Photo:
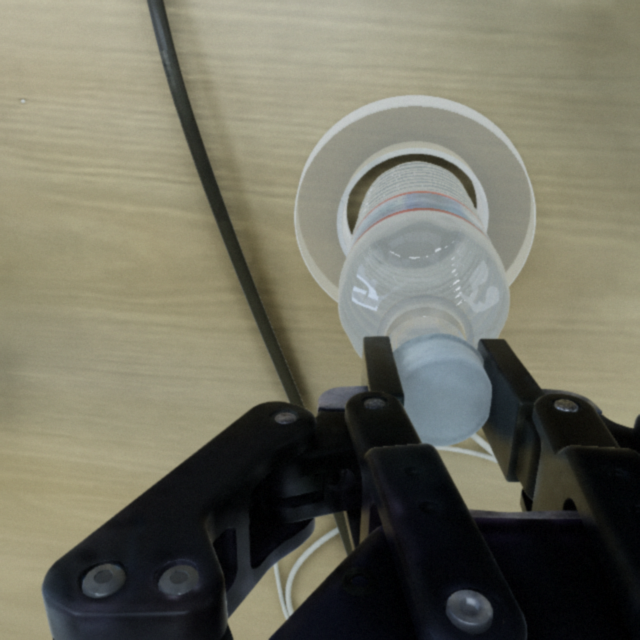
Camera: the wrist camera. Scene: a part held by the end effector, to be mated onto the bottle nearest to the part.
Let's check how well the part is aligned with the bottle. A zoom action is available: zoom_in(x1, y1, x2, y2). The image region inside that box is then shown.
zoom_in(330, 260, 540, 470)
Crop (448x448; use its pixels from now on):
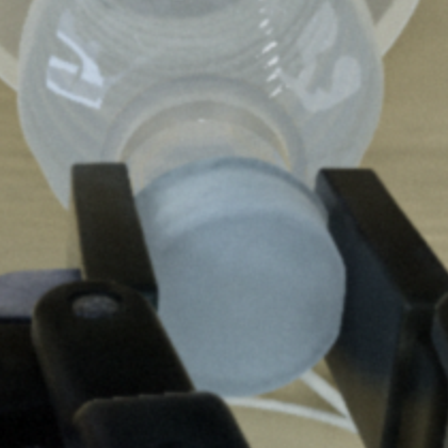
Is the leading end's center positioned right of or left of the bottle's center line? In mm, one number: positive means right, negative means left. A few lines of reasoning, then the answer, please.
Leading end at [220, 259], bottle at [204, 203]
Gap along the axis ≈ 20.6 mm
Pushed straight on, it lands at [214, 189]
Its miss has a component of 10.8 px right
Scale that way ≈ 7.17 px/mm
Offset = 10.8 / 7.17 = 1.5 mm
Final answer: 1.5
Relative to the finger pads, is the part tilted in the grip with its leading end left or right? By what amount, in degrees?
0°
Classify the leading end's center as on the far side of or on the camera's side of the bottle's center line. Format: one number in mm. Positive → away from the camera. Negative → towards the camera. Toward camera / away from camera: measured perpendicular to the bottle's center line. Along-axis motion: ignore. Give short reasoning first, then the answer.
Leading end at [220, 259], bottle at [204, 203]
Gap along the axis ≈ 20.6 mm
Pushed straight on, it lands at [214, 189]
Its miss has a component of 12.4 px towards the camera
Scale that way ≈ 6.38 px/mm
Offset = 12.4 / 6.38 = 1.9 mm
Final answer: -1.9
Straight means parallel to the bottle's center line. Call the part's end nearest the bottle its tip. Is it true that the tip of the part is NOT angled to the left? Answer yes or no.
no
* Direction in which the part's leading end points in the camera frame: [0.00, -0.38, 0.93]
